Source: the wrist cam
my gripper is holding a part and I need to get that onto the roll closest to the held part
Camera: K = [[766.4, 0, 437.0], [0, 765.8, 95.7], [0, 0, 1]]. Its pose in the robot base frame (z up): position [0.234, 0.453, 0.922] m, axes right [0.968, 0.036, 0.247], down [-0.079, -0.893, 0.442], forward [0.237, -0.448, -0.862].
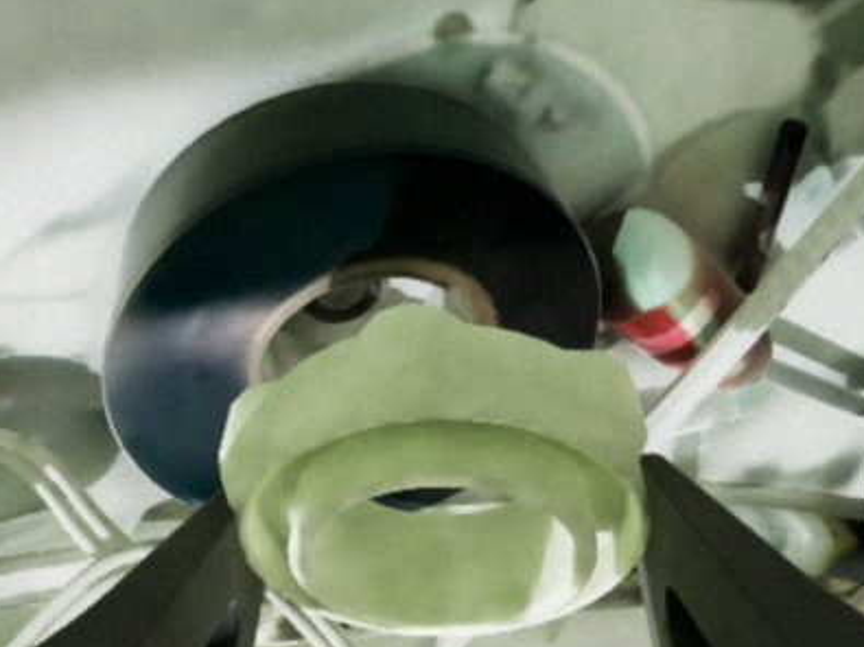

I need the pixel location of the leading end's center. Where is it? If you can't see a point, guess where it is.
(442, 448)

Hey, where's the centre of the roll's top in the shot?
(371, 366)

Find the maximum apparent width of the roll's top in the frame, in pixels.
517

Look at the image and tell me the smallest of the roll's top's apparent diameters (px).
366

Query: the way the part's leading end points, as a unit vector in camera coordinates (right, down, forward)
[0.00, -0.53, 0.85]

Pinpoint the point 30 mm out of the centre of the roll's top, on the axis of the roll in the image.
(414, 552)

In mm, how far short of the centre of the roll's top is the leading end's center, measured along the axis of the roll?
20.3 mm

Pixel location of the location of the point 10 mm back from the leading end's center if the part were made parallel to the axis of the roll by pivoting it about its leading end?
(463, 519)

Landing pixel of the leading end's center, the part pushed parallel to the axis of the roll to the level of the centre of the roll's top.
(408, 337)

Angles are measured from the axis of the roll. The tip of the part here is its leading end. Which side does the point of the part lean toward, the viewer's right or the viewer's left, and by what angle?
The viewer's right, 15°

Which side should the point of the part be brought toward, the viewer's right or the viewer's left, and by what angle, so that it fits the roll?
The viewer's left, 15°

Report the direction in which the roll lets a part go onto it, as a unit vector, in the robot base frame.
[0.00, 0.00, -1.00]

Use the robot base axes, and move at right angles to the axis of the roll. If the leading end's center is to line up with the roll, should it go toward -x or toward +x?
-x

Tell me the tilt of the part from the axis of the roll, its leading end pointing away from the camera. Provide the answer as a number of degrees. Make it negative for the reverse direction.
-3

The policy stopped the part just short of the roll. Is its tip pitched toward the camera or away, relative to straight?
Its tip is pitched toward the camera.

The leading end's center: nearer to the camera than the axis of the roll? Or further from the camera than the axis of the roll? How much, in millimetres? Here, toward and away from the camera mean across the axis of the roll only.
3.4 mm nearer

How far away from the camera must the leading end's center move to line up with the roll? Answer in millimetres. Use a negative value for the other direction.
3.4

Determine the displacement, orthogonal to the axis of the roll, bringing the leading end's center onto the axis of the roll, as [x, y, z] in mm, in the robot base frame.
[-5.8, -4.6, 0.0]

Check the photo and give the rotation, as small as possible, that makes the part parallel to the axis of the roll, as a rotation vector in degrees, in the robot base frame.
[-6, 14, 0]
